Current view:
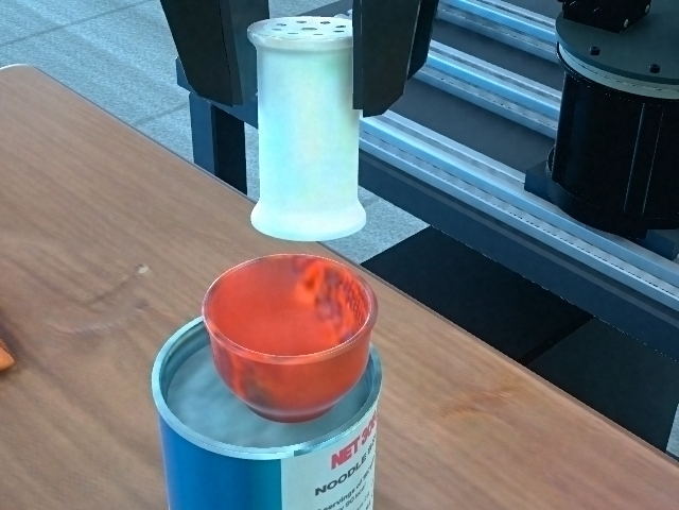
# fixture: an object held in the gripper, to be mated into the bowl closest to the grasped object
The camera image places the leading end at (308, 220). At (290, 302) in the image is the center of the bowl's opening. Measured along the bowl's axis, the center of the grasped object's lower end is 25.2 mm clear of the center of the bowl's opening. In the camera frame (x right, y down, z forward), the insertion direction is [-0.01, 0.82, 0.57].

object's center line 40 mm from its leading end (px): (308, 64)

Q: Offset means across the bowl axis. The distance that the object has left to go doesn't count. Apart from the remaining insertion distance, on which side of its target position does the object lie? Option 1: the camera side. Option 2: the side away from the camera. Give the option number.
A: 2

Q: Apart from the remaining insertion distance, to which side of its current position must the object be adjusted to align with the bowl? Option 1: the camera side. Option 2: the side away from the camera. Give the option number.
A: 1

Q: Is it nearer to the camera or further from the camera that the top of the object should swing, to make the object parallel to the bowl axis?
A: nearer

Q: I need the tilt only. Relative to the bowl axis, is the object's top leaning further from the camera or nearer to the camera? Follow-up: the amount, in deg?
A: further, 12.3 degrees
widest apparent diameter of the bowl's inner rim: 159 px
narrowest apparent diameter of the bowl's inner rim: 97 px
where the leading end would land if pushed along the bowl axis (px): (309, 298)

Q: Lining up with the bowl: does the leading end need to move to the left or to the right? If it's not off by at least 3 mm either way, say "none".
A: left

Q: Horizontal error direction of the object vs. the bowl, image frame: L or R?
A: R
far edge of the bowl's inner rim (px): (290, 256)
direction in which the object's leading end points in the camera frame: [-0.01, 0.92, 0.39]
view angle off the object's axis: 69.1 degrees
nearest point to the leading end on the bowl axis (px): (288, 224)
